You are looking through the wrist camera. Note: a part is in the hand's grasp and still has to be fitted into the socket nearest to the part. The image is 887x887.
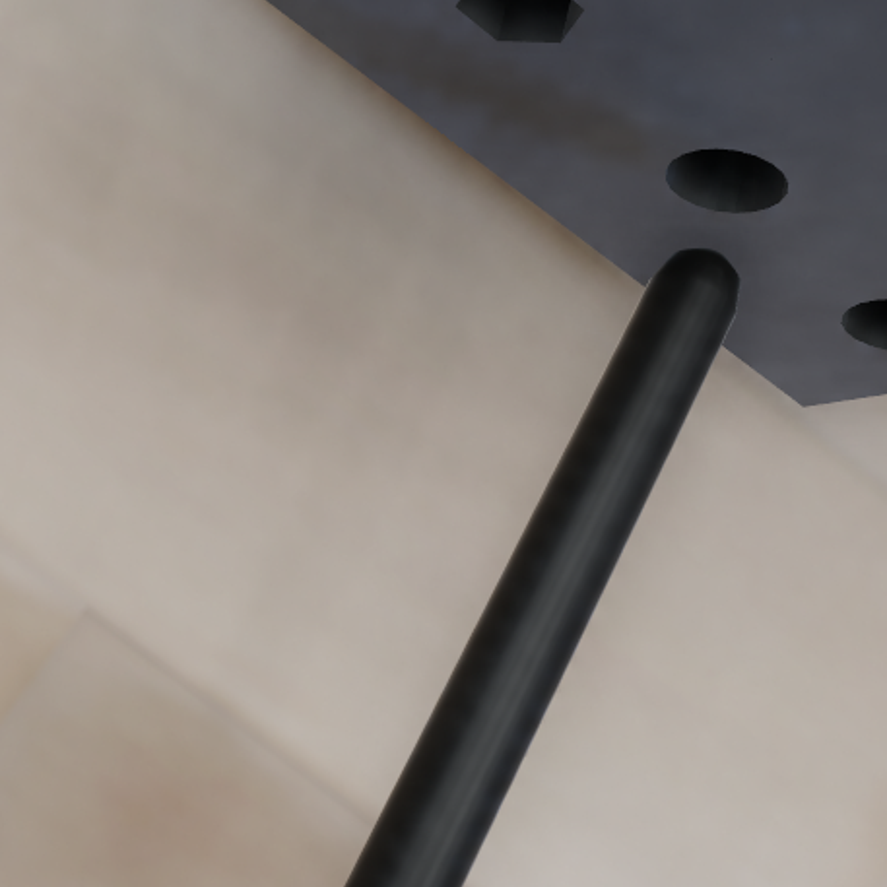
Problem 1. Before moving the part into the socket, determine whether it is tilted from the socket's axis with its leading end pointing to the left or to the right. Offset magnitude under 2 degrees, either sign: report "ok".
right
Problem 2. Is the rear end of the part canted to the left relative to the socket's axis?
yes
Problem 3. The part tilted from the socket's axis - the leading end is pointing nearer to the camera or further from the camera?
nearer
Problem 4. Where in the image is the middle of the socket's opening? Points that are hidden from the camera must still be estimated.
x=726, y=181
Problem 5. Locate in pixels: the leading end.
x=712, y=257
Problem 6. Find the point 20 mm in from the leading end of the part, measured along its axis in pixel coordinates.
x=553, y=582
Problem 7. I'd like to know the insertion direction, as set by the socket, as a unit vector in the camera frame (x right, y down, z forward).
[0.25, -0.94, 0.21]
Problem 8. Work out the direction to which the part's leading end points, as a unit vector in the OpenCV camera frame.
[0.45, -0.89, 0.10]
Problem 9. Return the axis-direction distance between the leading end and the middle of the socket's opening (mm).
4.6
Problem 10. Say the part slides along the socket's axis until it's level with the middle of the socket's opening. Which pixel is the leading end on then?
x=728, y=181
